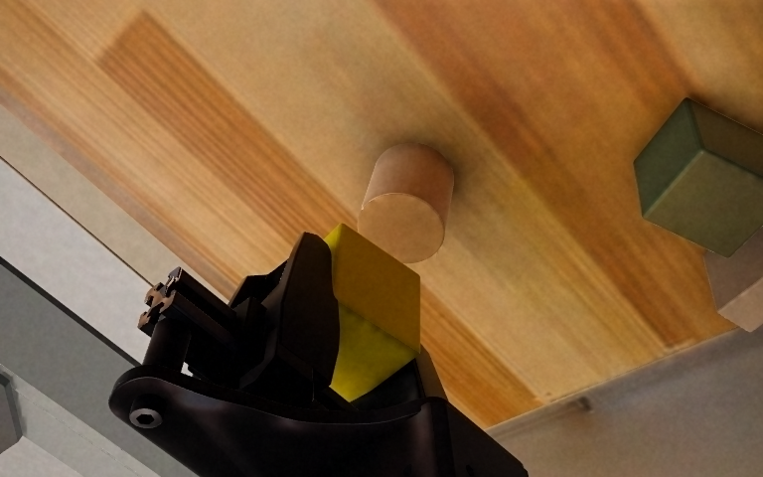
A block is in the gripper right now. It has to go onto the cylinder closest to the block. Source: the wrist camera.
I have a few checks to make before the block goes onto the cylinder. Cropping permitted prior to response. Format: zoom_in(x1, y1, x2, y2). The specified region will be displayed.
zoom_in(150, 60, 530, 440)
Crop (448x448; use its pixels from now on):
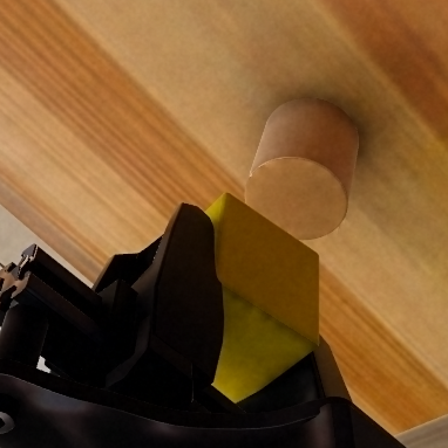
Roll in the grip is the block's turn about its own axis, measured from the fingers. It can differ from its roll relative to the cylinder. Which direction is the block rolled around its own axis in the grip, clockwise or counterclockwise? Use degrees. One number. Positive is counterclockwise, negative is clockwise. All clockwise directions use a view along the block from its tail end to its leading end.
10
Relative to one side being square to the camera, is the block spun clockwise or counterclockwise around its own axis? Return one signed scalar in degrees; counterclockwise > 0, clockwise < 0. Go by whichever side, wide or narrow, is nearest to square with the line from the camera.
-34
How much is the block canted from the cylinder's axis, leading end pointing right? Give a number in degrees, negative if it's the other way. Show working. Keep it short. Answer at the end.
Leading end at (234,258)
20 mm back along its center line: (226,320)
If it were straight, that would be at (214,320)
The difference has a component of 12.0 px right
At about 4.73 px/mm, that's 12.0 / 4.73 = 2.5 mm
Its tail end leans asin(2.5 / 20) = 7° that way, so its leading end points left
Answer: -7
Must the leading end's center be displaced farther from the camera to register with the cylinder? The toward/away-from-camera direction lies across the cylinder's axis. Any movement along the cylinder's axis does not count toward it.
Yes
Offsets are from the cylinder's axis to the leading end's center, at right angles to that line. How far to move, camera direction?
7.0 mm away from the camera.
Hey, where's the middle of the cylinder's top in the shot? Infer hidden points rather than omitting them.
(295,201)
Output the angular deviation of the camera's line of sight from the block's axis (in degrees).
42°
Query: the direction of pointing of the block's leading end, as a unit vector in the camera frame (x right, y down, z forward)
[0.04, -0.62, 0.78]
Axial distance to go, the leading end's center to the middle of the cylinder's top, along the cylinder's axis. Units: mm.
35.2 mm
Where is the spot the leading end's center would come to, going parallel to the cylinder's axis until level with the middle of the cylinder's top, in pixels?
(262,169)
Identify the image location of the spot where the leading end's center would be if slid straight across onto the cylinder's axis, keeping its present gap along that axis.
(272,291)
